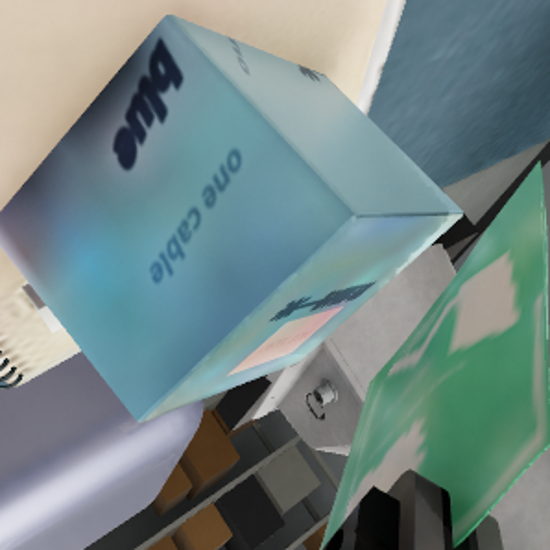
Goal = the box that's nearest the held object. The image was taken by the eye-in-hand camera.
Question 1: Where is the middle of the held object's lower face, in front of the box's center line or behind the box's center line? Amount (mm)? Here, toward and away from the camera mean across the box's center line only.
Hard to tell from this view: probably between 25 mm in front and 15 mm in front. A closer look or another angle would help.

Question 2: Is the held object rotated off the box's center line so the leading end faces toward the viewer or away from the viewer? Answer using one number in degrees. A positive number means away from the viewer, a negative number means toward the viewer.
-16

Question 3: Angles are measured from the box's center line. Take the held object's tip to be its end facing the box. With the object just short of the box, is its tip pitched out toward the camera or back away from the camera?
Out toward the camera

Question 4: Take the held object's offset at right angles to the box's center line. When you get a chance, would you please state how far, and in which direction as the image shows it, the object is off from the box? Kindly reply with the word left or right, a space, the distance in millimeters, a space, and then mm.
right 4 mm

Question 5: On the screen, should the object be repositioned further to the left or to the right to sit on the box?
It should be repositioned further to the left.

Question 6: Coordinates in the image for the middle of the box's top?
(322,306)

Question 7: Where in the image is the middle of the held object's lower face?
(401,387)

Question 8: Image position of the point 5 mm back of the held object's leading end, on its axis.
(420,398)

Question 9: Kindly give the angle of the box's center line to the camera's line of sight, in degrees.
78°

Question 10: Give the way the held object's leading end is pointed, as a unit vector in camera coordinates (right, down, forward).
[-0.86, -0.50, -0.05]

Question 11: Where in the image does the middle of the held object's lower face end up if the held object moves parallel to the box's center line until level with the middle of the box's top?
(323,282)

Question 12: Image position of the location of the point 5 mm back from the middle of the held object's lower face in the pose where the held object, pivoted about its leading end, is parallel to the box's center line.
(415,405)
